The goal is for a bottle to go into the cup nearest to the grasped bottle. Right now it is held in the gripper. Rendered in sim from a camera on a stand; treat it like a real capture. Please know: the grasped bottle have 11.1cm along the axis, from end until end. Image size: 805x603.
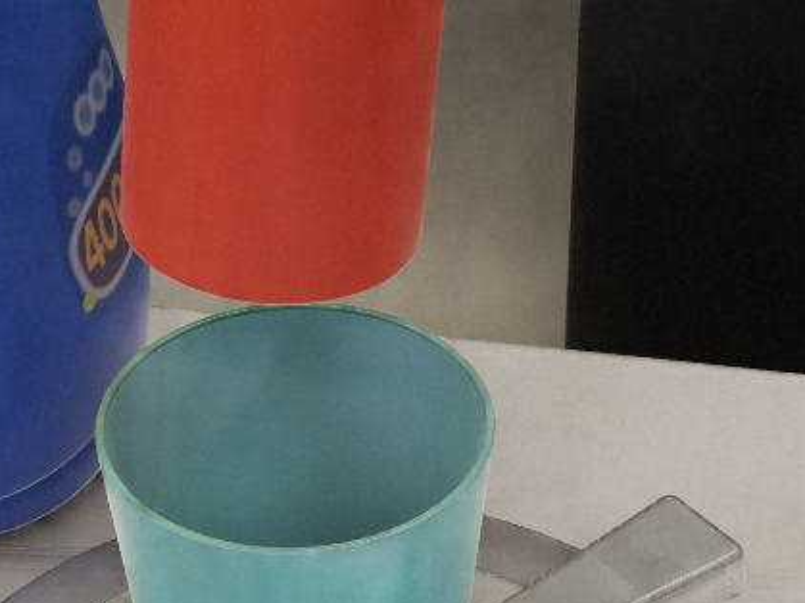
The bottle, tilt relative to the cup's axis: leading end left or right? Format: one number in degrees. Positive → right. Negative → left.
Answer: -5.5

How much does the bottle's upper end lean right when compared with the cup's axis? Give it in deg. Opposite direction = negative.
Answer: 5.5

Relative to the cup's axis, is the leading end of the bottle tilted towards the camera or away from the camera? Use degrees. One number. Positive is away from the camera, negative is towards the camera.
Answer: -4.0

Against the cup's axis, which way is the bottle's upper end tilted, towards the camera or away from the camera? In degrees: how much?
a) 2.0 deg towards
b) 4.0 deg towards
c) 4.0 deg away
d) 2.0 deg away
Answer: c
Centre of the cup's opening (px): (294, 420)
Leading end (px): (270, 228)
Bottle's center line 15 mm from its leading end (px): (278, 113)
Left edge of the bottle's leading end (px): (119, 222)
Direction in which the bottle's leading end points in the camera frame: [-0.05, 0.81, 0.59]
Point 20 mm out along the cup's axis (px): (289, 288)
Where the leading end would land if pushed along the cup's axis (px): (278, 423)
